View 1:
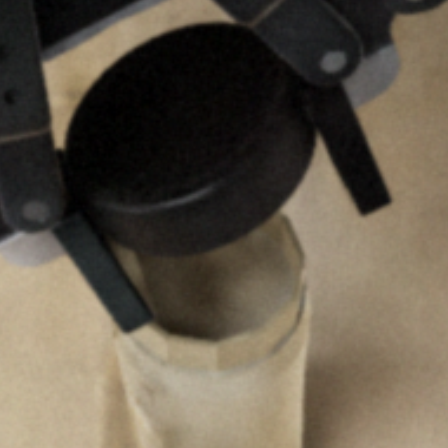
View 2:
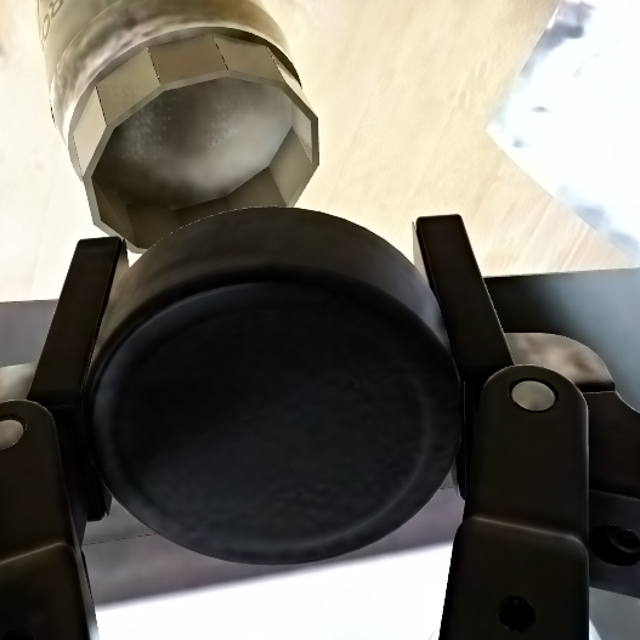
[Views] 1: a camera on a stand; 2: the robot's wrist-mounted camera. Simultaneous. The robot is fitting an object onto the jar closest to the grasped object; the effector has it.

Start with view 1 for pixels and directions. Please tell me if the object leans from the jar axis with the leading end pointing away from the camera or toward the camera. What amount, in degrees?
toward, 10°
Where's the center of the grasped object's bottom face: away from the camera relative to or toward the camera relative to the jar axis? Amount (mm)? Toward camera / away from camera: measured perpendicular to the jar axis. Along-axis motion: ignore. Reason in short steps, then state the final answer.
View 1: leading end at x=203, y=162, jar at x=209, y=263
View 2: leading end at x=272, y=351, jar at x=206, y=171
Let g be the gap along the axis, d the offset away from view 1's camera, and s the offset to the right in view 1
s ≈ -0.6 mm
In view 1 it looks 20.4 mm out along the axis: 0.51 g + 0.86 d = 20.4
In view 2 it looks 26.9 mm out along the axis: 0.7 g - 0.63 d + 0.33 s = 26.9
Solving: g = 39.2 mm, d = 0.5 mm
Answer: away, 0.5 mm
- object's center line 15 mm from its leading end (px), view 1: x=174, y=111
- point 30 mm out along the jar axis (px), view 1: x=207, y=188
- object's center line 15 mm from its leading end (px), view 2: x=273, y=431
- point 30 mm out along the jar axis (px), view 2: x=256, y=303
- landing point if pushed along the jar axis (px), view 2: x=203, y=169
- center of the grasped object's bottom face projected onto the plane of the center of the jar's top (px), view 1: x=206, y=262
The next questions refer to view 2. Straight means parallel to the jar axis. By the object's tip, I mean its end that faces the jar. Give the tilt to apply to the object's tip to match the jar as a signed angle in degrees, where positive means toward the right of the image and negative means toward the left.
-14°
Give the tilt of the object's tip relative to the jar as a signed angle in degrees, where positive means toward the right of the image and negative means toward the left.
+14°
